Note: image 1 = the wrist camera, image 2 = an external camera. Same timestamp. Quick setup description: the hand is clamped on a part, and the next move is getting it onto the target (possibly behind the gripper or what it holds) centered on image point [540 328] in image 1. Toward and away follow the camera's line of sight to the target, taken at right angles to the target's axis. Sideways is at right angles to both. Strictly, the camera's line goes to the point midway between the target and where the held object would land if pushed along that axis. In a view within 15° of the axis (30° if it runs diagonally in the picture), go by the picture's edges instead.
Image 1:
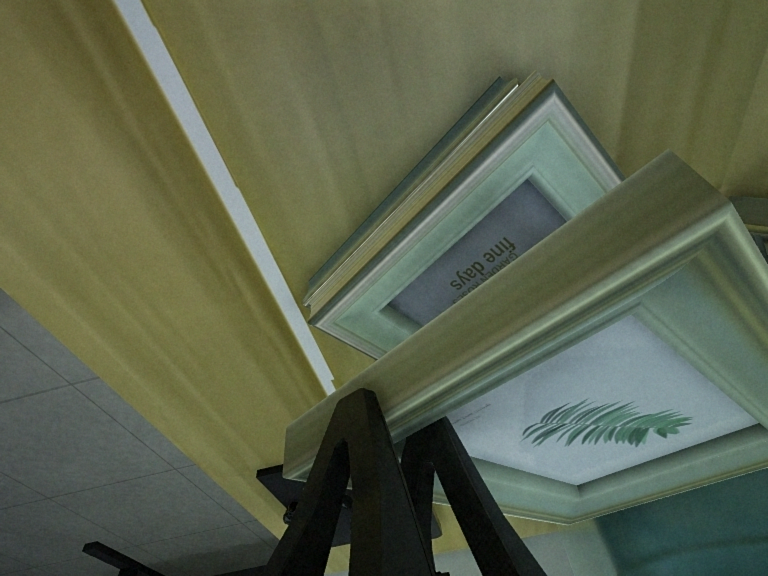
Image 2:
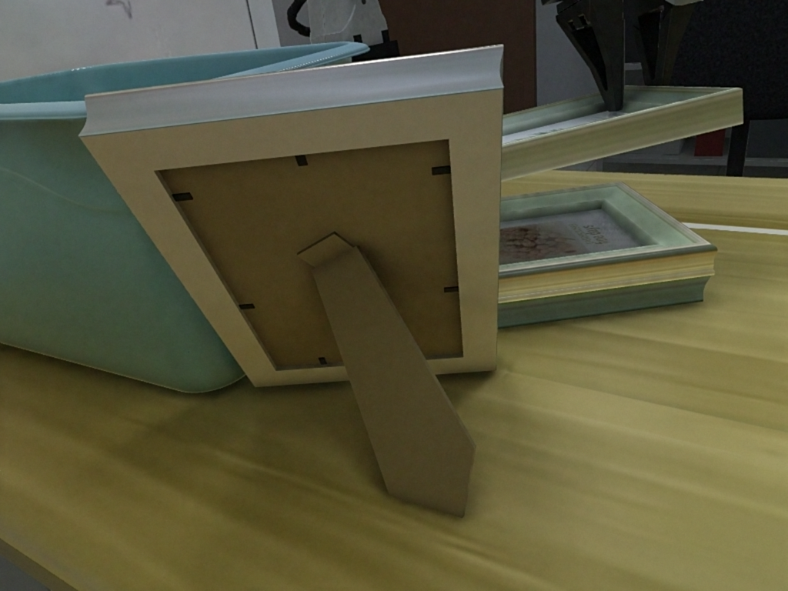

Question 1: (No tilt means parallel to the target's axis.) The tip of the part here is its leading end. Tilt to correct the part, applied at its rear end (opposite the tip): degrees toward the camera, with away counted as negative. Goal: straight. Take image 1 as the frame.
7°
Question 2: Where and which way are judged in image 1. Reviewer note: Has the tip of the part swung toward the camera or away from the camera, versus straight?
The tip has swung 7° toward the camera.
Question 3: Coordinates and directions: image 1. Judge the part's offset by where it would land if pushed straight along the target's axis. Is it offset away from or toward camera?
Toward
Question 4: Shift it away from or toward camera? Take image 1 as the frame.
Away
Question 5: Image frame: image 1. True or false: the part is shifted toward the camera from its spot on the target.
True
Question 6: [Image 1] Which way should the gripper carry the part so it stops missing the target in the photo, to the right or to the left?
It should carry it to the right.
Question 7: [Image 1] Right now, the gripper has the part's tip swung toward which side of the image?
Right
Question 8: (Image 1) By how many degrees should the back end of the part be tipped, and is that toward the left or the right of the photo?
5°, toward the right.
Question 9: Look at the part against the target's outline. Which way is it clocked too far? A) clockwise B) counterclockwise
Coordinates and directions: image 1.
B
